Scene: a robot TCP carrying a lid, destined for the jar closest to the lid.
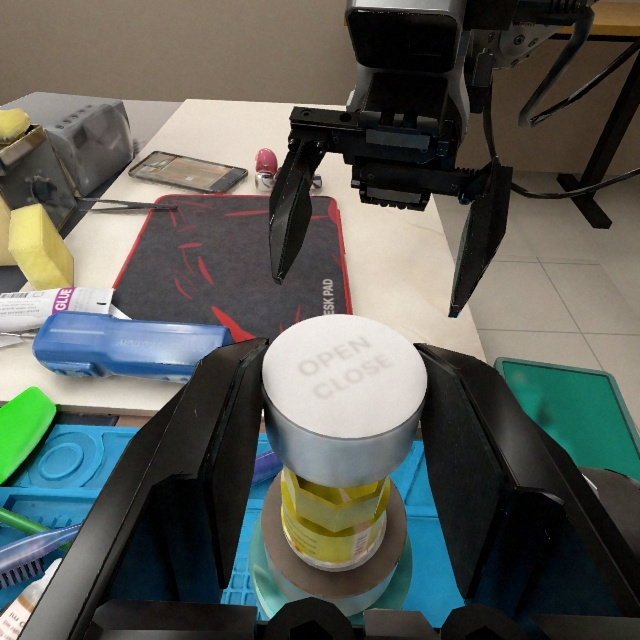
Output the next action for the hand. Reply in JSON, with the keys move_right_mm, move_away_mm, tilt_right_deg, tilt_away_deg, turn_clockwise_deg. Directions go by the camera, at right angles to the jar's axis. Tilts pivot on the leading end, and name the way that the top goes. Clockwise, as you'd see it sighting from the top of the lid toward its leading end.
{"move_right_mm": 0.3, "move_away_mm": 3.7, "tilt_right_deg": 0, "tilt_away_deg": -2, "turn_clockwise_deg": 0}
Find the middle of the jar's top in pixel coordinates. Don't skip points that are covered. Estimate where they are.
(337,455)
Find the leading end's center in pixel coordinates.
(339,417)
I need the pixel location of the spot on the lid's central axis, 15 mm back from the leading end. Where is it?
(343,373)
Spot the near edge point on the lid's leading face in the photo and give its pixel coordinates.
(333,487)
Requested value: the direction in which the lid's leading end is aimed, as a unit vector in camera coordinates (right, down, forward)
[-0.02, 0.75, 0.66]
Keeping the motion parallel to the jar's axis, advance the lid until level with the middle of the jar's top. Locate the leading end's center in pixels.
(335,467)
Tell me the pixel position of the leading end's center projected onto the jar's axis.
(342,404)
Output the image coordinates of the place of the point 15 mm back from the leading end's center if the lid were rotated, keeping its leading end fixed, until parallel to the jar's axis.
(343,375)
